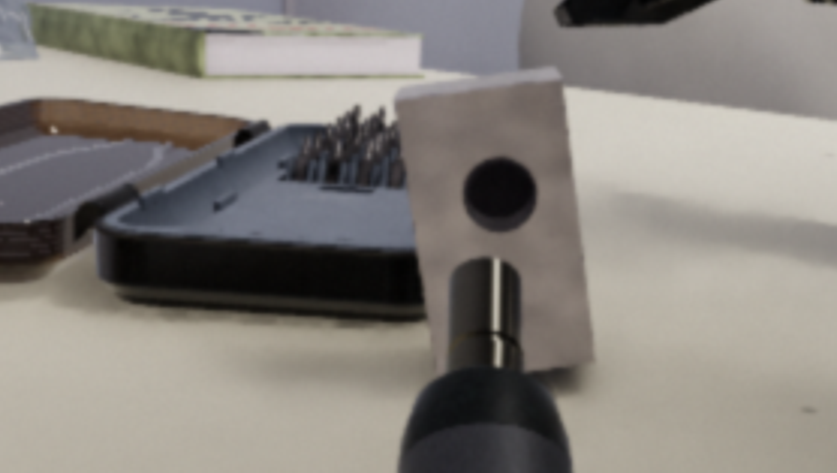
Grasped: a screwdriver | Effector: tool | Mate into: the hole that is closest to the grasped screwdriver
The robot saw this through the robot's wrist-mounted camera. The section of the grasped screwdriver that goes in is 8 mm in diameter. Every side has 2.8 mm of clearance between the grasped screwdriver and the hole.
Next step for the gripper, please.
Swing the screwdriver's back end 34 deg up in the image, pivoting on its leading end. Move the screwdriver 3.4 mm right and 8.3 mm down in the image. Then guide it straight in.
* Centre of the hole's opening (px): (500,195)
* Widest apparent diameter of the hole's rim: 75 px
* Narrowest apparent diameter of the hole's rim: 74 px
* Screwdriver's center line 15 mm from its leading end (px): (485,393)
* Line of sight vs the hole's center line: 10 deg
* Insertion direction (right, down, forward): [-0.06, -0.28, 0.96]
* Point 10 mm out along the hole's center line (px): (501,205)
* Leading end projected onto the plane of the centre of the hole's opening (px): (480,149)
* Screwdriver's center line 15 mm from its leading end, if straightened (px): (486,316)
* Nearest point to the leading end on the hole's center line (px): (518,355)
